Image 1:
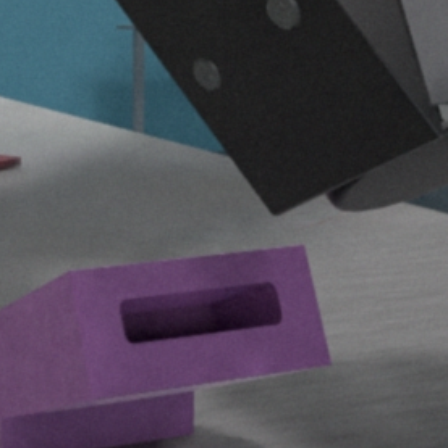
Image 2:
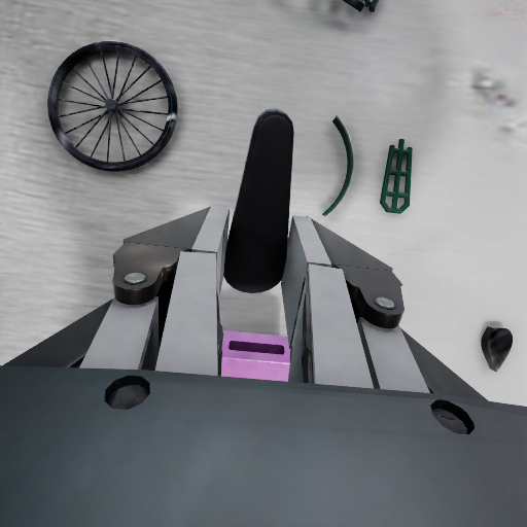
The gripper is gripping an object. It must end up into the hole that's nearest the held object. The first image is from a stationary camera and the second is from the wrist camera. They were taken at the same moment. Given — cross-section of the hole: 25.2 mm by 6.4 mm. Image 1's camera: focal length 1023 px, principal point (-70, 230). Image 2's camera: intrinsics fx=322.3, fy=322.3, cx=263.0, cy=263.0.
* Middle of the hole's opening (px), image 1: (202, 312)
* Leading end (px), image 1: (369, 196)
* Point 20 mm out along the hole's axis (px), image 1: (278, 286)
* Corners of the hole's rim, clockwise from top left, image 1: (117, 300), (274, 281), (284, 323), (126, 344)
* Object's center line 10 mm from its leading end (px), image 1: (421, 153)
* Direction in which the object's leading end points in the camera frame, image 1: [-0.18, 0.43, 0.88]
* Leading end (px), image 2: (251, 291)
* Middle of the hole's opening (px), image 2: (256, 347)
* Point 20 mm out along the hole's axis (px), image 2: (261, 310)
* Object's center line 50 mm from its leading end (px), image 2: (267, 164)
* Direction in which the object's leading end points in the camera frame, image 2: [-0.12, 0.78, 0.61]
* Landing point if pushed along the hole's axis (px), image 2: (243, 358)
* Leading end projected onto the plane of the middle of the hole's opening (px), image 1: (225, 257)
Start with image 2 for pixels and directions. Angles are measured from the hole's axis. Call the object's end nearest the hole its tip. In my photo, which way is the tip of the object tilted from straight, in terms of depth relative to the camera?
Away from the camera
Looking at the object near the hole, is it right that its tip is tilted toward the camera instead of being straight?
No
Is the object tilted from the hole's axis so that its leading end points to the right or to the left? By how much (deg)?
Left, 1.2°
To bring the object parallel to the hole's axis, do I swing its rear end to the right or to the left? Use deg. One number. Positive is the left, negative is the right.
1.2
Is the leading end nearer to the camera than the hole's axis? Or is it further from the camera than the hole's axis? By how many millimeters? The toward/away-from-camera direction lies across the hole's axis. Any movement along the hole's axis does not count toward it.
Nearer, 8 mm
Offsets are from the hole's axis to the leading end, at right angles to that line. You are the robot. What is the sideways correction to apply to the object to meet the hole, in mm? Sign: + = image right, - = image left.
+5 mm
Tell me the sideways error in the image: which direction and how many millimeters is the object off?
Left, 5 mm
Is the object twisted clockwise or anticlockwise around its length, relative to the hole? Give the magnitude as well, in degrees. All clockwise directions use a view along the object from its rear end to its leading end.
Anticlockwise, 6.2°
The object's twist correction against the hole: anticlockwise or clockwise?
The twist correction is clockwise.
